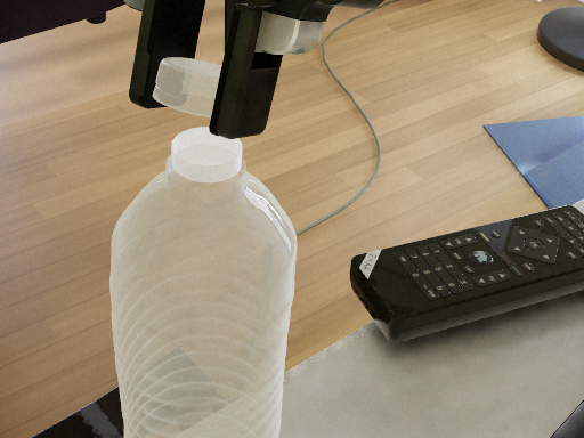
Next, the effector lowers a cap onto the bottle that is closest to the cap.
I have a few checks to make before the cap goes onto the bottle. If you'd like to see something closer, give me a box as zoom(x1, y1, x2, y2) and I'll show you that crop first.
zoom(100, 50, 250, 200)
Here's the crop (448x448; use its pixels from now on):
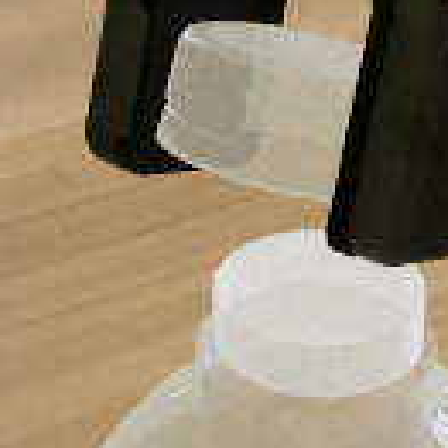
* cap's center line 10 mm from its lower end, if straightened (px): [294, 76]
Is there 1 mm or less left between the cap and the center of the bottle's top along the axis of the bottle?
no
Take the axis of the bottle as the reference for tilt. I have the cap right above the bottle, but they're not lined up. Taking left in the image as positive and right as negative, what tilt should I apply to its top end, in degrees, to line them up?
10.6°
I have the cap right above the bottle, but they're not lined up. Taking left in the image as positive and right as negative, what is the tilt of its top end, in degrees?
-10.6°
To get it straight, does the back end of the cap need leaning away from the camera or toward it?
Toward the camera
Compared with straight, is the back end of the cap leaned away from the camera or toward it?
Away from the camera
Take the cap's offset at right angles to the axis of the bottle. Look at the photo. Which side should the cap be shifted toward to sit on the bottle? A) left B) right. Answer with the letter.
B
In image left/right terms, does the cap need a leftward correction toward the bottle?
No
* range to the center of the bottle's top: 26.6 cm
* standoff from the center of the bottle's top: 13 mm
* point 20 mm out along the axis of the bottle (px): [322, 114]
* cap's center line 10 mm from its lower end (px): [313, 68]
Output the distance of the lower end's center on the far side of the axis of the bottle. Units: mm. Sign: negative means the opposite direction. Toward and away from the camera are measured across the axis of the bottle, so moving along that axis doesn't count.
2
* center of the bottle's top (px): [319, 285]
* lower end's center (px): [293, 165]
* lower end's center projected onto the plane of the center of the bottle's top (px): [292, 272]
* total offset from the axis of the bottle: 4 mm
